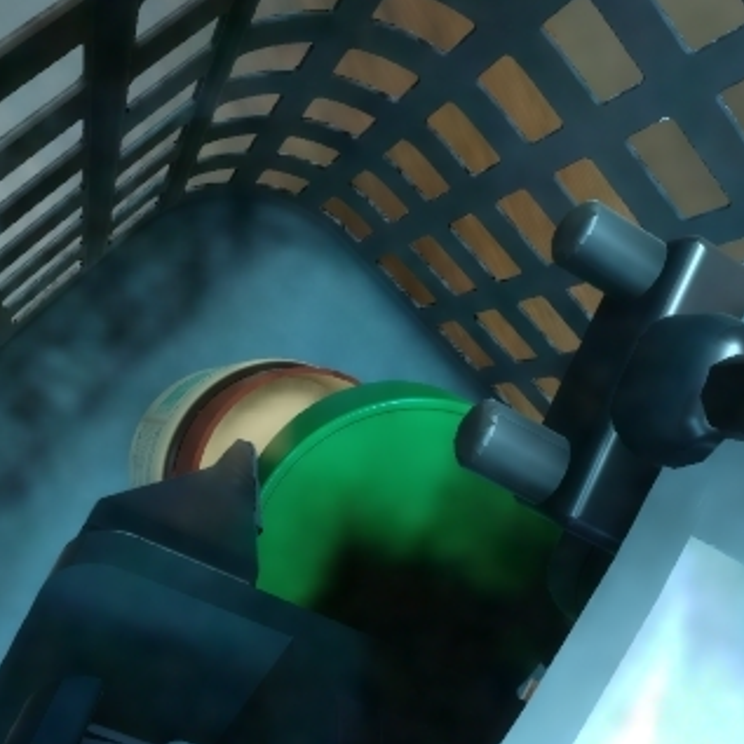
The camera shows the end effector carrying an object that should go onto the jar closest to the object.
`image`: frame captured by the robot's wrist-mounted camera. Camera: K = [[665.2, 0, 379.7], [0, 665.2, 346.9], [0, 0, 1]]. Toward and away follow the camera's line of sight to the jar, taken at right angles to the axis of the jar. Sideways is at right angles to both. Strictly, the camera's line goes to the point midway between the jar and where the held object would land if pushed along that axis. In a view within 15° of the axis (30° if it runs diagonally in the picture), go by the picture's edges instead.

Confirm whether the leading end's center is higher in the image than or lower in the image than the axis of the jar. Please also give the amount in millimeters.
lower, 4.5 mm
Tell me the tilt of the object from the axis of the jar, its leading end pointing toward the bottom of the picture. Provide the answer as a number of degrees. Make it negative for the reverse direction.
-14
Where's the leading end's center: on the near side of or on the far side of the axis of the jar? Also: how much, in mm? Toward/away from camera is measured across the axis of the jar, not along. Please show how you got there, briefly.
Leading end at (390, 533), jar at (310, 485)
Gap along the axis ≈ 28.4 mm
Pushed straight on, it lands at (336, 513)
Its miss has a component of 33.8 px to the far side
Scale that way ≈ 3.65 px/mm
Offset = 33.8 / 3.65 = 9.3 mm
=> far side, 9.3 mm
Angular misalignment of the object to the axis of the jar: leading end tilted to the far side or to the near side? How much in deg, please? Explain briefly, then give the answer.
Leading end at (390, 533)
20 mm back along its center line: (413, 570)
If it were straight, that would be at (441, 551)
The difference has a component of 18.6 px to the near side
At about 4.52 px/mm, that's 18.6 / 4.52 = 4.1 mm
Its tail end leans asin(4.1 / 20) = 12° that way, so its leading end points to the far side
=> far side, 12°
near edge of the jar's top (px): (196, 447)
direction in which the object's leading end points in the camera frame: [-0.20, -0.07, 0.98]
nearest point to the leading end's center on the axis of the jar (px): (360, 500)
